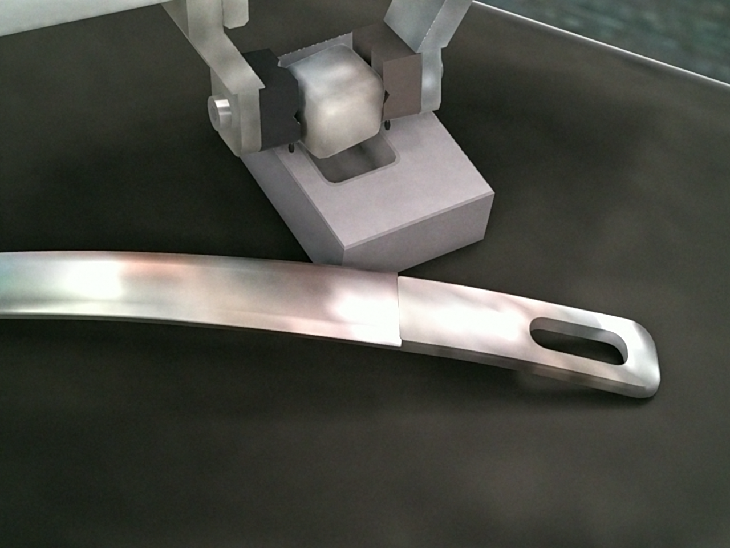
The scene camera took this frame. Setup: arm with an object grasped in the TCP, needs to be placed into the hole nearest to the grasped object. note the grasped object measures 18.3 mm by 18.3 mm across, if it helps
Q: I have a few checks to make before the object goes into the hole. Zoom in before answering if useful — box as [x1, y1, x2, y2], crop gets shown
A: [220, 20, 470, 270]
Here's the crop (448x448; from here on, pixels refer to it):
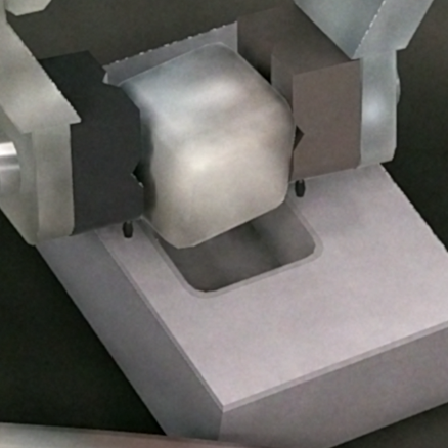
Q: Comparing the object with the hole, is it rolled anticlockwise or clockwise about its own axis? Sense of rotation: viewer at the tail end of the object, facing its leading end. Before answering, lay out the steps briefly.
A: Across its leading end, its midline runs from x=138, y=221 to x=248, y=170
Matched to the hole, that would run from x=134, y=217 to x=253, y=175
So it's rolled about 6° anticlockwise
Answer: anticlockwise
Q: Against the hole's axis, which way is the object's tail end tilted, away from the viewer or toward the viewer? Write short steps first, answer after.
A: If it were straight, the object would be seen about 43° from end-on
It's seen about 46° from end-on
Its tail end leans 46 - 43 = 3° away from the viewer, so its leading end points toward the viewer
Answer: away
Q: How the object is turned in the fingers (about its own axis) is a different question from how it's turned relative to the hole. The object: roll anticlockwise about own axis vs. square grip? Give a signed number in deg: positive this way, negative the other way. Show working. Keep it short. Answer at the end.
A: Across its leading end, its midline runs from x=138, y=221 to x=248, y=170
Square in the fingers, that would run from x=130, y=211 to x=257, y=181
So it's rolled about 14° anticlockwise
Answer: 14
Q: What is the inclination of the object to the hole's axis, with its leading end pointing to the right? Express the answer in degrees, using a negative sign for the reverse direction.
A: 2
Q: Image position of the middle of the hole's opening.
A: x=224, y=224
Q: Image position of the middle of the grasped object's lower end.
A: x=194, y=196
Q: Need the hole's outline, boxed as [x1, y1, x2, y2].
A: [125, 153, 323, 297]
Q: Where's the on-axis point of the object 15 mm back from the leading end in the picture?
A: x=203, y=111
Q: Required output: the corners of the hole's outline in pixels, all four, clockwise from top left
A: x=125, y=197, x=250, y=153, x=323, y=251, x=197, y=297
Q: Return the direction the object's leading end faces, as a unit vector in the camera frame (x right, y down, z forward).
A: [-0.09, 0.67, 0.74]
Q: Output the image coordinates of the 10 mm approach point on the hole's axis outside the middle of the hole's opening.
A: x=233, y=172
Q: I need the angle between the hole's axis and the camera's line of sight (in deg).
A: 42°
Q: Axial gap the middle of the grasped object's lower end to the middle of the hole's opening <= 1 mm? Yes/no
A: no
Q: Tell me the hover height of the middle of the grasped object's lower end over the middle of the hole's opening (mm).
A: 4.3 mm
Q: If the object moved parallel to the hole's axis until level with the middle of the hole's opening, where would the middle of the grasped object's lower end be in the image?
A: x=190, y=218
